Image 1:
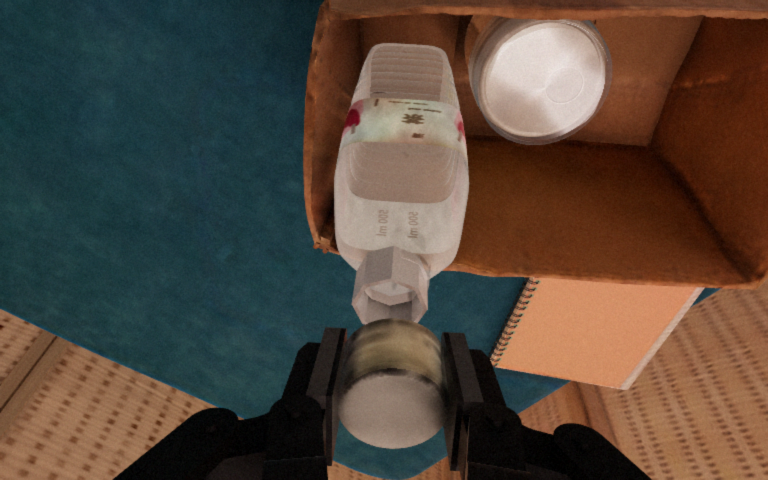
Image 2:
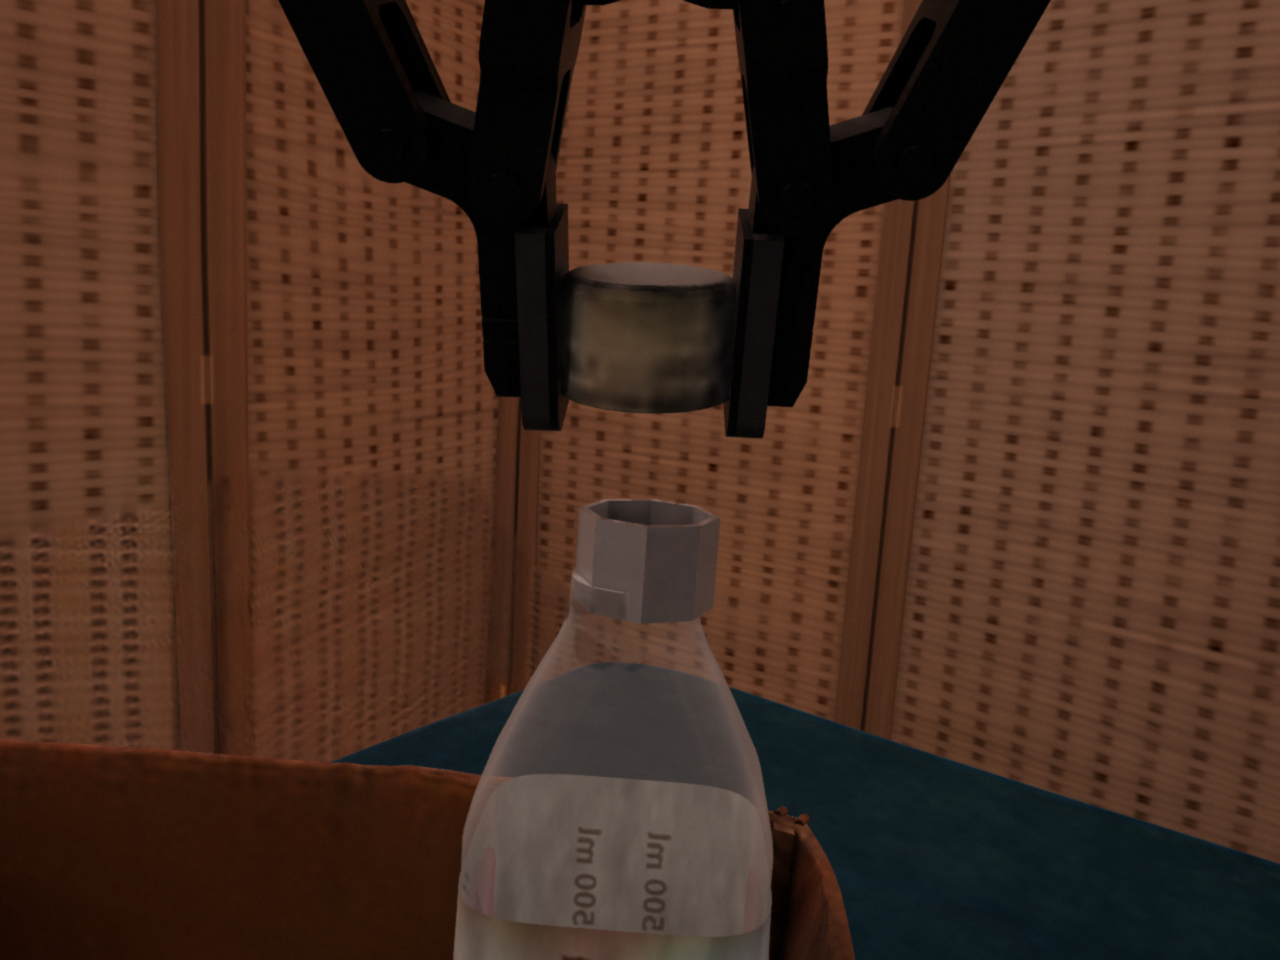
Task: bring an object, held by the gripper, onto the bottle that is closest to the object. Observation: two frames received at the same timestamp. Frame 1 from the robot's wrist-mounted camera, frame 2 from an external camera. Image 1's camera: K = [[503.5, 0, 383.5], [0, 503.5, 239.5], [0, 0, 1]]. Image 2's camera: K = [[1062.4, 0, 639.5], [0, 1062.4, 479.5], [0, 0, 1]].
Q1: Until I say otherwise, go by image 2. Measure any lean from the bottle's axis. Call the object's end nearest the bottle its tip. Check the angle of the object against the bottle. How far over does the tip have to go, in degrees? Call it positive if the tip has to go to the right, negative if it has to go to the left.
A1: -2°
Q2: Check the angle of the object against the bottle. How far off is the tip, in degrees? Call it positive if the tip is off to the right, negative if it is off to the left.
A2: +2°
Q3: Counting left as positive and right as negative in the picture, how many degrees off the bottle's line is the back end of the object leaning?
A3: 2°
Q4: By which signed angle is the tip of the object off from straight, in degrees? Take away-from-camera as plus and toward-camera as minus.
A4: +10°
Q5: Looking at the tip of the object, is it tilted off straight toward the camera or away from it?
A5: Away
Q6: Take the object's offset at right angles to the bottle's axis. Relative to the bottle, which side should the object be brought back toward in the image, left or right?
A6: Right
